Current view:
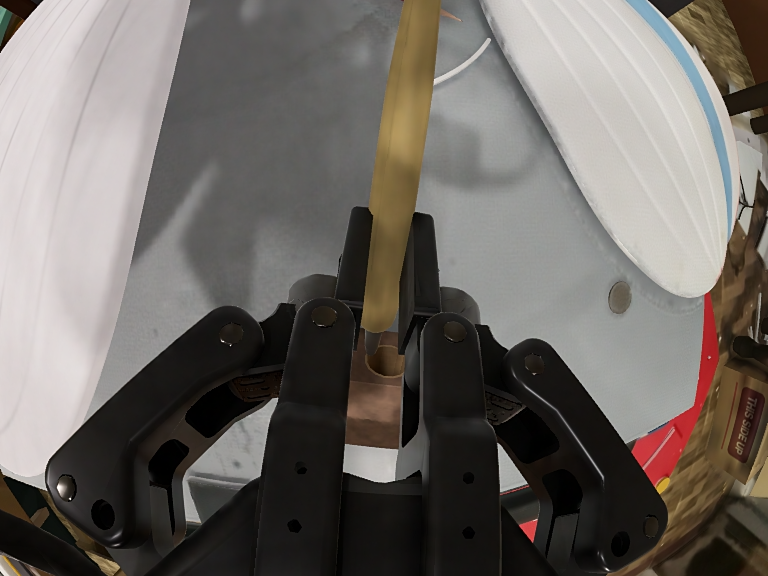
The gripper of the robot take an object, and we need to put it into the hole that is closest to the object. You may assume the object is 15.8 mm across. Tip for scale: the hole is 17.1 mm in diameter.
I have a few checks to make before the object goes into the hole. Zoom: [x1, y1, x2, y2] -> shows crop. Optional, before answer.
[280, 210, 500, 430]
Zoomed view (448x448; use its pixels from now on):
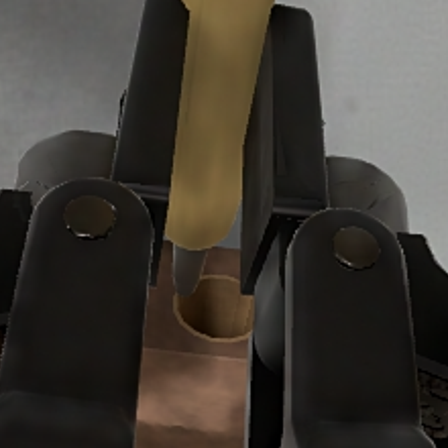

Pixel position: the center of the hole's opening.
[219, 307]

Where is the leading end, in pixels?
[184, 290]

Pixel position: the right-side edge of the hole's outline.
[261, 313]

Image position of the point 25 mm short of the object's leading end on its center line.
[197, 199]

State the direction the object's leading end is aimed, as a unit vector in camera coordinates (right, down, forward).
[-0.12, 0.78, 0.62]

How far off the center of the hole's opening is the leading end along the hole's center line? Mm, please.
1.2 mm

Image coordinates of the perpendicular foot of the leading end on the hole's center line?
[220, 303]

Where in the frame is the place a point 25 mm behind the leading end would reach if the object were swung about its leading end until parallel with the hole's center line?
[198, 192]

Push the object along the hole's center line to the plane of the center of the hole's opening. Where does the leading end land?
[183, 294]

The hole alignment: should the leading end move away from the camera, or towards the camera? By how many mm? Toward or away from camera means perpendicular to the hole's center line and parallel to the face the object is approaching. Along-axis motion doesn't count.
1.8 mm towards

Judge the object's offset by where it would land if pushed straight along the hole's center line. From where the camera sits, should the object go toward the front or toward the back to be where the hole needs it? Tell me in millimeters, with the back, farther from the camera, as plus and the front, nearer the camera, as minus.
-1.8 mm

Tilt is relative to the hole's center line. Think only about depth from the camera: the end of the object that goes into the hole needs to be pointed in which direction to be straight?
Toward the camera

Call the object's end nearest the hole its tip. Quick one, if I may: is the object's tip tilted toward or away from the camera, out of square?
Away
